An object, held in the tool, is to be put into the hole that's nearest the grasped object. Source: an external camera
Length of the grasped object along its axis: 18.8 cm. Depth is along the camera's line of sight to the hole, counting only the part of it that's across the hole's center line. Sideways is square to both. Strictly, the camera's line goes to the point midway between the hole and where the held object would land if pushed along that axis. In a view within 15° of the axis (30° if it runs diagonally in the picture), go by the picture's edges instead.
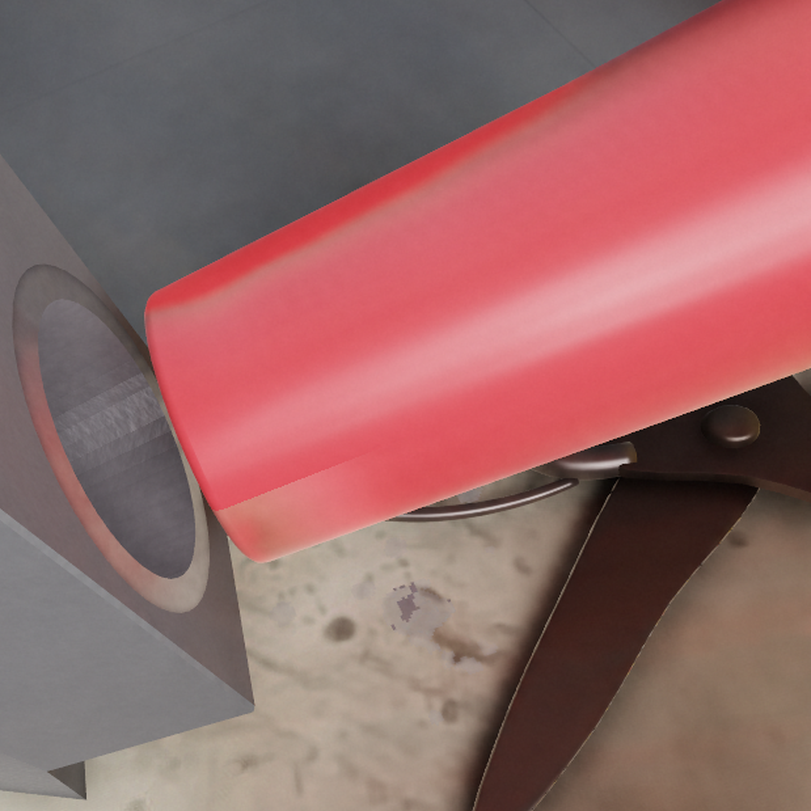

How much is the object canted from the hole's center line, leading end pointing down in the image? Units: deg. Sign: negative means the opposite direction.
-1
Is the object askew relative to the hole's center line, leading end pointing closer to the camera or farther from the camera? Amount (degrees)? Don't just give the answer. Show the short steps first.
If it were straight, the object would be seen about 75° from end-on
It's seen about 79° from end-on
Its back end leans 79 - 75 = 4° farther from the camera, so its leading end points closer to the camera
So: closer, 4 degrees
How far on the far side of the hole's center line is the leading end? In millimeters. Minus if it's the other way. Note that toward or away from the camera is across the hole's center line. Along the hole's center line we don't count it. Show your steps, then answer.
Leading end at (207, 433), hole at (127, 440)
Gap along the axis ≈ 9.8 mm
Pushed straight in, it lands at (143, 463)
Its miss has a component of 4.0 px farther from the camera
Scale that way ≈ 2.58 px/mm
Offset = 4.0 / 2.58 = 1.6 mm
So: 1.6
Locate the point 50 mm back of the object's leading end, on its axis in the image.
(629, 242)
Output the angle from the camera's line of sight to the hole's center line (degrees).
70 degrees
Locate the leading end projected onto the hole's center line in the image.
(192, 408)
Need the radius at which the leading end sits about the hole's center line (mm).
4.0 mm
